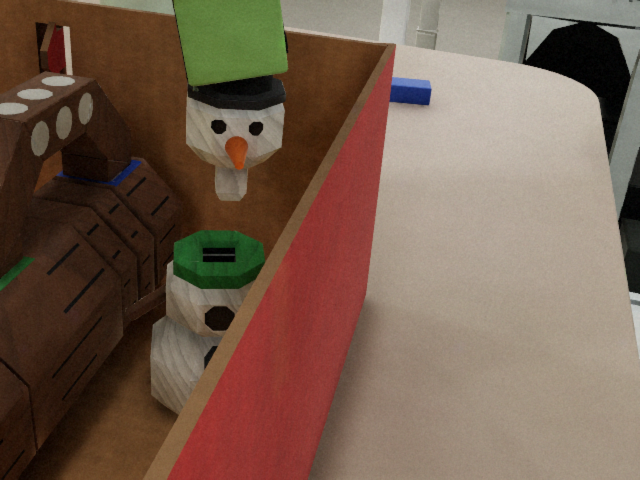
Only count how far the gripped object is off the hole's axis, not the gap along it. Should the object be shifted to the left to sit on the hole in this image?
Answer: Yes

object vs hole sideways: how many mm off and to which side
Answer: 2.5 mm, right

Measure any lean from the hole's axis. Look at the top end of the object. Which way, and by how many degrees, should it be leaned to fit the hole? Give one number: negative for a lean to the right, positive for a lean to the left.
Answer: +2°

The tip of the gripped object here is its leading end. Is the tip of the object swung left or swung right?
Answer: It's swung left.
